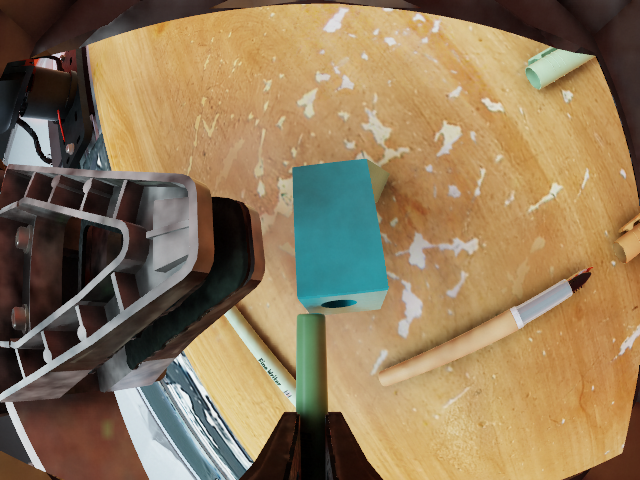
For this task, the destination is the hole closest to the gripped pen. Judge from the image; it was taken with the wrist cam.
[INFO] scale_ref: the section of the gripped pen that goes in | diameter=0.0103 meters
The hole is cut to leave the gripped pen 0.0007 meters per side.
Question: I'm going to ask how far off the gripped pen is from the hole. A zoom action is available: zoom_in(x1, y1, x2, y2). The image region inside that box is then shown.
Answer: zoom_in(220, 250, 370, 400)
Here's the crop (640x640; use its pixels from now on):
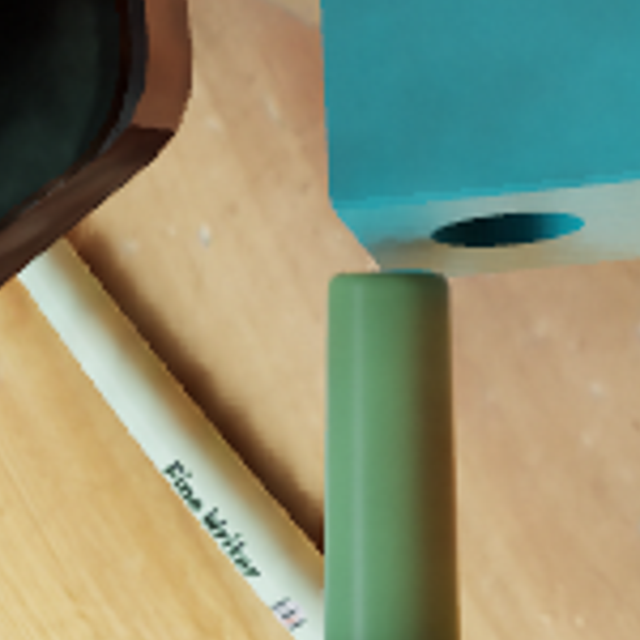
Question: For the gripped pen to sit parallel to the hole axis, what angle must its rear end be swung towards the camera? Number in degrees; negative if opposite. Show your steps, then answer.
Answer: If it were straight, the gripped pen would be seen about 79° from end-on
It's seen about 88° from end-on
Its rear end leans 88 - 79 = 9° farther from the camera, so its leading end points closer to the camera
Final answer: 9
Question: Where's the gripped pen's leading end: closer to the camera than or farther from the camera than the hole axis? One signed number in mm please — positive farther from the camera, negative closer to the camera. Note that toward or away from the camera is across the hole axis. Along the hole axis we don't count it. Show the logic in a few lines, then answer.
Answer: Leading end at (388, 271), hole at (507, 230)
Gap along the axis ≈ 2.1 mm
Pushed straight in, it lands at (387, 244)
Its miss has a component of 5.0 px farther from the camera
Scale that way ≈ 2.74 px/mm
Offset = 5.0 / 2.74 = 1.8 mm
Final answer: 1.8
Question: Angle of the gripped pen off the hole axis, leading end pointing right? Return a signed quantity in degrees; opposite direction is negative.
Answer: 4
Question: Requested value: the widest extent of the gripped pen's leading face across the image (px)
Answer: 124 px
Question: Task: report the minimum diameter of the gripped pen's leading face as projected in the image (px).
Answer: 4 px
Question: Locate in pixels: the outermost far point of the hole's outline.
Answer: (505, 246)
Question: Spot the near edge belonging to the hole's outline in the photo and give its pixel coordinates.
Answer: (509, 213)
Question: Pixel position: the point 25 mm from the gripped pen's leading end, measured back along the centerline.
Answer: (391, 594)
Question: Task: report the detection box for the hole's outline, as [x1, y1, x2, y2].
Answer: [430, 212, 584, 247]
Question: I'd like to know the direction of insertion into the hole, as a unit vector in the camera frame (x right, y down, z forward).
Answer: [-0.07, -0.91, 0.41]
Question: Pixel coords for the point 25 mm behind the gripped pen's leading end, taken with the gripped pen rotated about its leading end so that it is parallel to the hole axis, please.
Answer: (411, 601)
